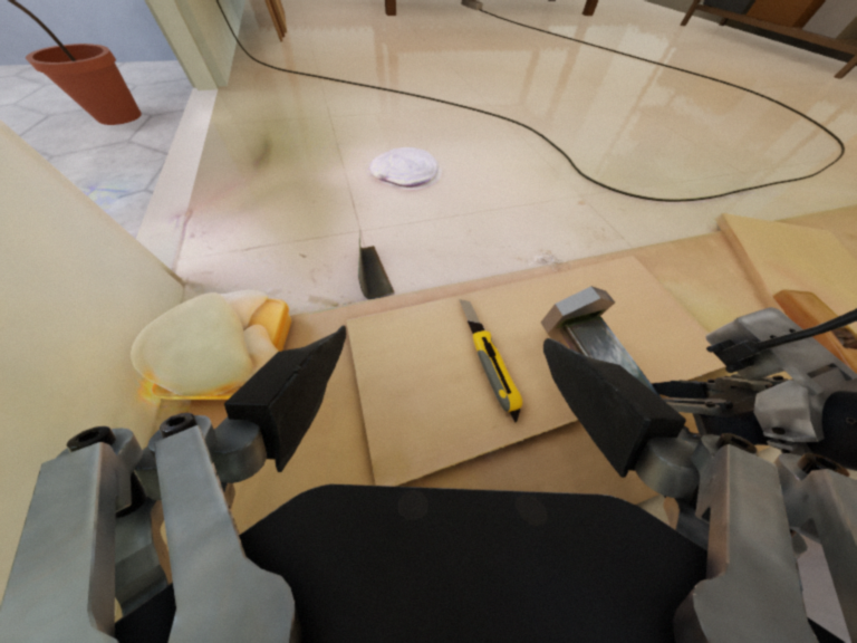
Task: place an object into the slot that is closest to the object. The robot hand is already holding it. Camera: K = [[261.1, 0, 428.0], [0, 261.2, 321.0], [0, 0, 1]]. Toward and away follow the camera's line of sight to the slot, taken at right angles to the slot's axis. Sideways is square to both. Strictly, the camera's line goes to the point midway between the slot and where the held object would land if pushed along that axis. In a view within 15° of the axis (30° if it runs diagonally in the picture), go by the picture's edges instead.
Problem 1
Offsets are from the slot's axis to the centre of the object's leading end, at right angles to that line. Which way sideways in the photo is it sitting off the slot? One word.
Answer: left
